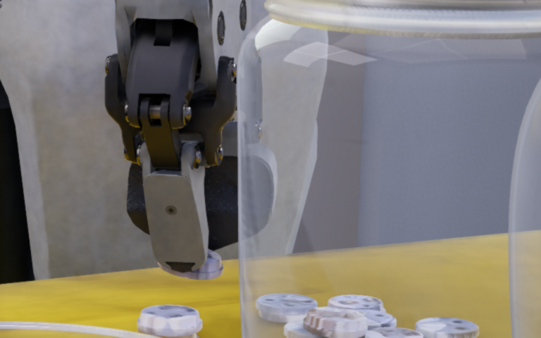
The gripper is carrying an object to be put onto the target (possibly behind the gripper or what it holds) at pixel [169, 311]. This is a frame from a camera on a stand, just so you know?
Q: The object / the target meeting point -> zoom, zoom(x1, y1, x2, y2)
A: zoom(110, 168, 280, 338)
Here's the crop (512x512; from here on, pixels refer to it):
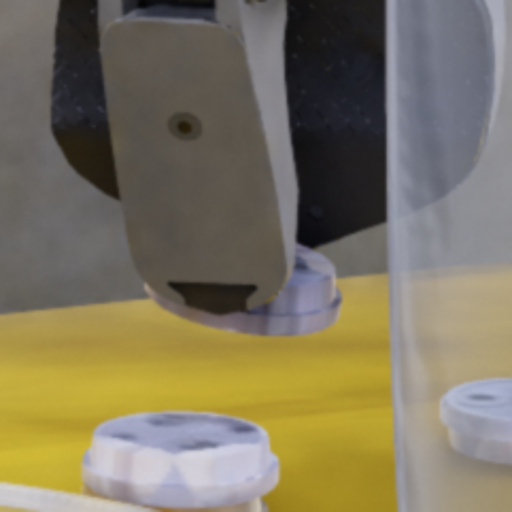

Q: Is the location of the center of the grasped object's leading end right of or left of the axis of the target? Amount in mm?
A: right, 7.5 mm

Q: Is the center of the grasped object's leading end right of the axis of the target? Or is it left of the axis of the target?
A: right

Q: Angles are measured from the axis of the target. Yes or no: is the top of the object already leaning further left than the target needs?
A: no

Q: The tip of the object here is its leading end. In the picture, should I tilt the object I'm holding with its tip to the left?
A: No

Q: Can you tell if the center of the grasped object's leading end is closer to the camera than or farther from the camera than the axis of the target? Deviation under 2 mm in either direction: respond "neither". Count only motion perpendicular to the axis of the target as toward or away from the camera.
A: farther

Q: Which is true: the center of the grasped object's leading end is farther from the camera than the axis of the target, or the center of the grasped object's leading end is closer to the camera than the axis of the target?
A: farther

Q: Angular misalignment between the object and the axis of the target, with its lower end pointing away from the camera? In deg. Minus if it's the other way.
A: 4

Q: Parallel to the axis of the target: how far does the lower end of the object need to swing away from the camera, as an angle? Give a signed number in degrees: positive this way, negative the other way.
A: -4
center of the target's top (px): (180, 433)
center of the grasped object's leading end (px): (241, 304)
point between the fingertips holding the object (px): (241, 302)
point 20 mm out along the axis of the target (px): (184, 285)
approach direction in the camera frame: [-0.03, 0.98, 0.18]
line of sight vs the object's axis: 72 deg

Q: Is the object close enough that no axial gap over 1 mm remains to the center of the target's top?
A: no
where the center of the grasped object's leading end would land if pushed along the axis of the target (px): (238, 423)
